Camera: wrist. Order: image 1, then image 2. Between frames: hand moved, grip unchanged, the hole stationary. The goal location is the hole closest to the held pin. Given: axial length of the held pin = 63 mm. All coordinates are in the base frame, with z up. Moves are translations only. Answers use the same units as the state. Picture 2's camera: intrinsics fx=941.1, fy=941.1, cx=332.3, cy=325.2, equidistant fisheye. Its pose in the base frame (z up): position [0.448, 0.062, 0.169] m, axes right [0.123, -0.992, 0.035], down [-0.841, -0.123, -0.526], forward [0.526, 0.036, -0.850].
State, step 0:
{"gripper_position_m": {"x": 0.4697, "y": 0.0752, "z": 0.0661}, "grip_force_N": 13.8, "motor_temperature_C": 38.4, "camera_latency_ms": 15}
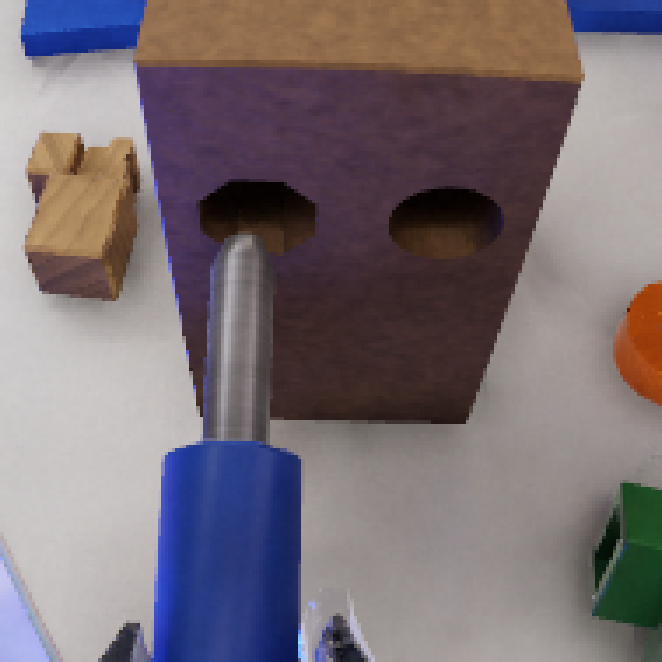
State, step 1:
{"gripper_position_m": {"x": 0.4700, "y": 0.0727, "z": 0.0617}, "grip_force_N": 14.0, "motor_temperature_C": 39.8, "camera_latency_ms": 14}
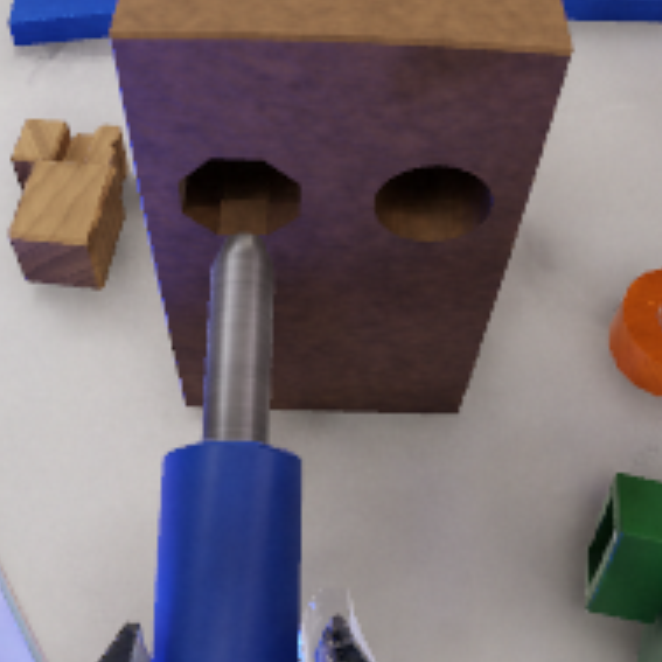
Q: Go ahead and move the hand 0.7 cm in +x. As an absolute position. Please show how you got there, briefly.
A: Now at {"x": 0.4700, "y": 0.0727, "z": 0.0617}
Move by {"x": 0.0070, "y": 0.0000, "z": 0.0000}
x: 0.4700 + 0.0070 = 0.4770
y: 0.0727 + 0.0000 = 0.0727
z: 0.0617 + 0.0000 = 0.0617
Answer: {"x": 0.4770, "y": 0.0727, "z": 0.0617}
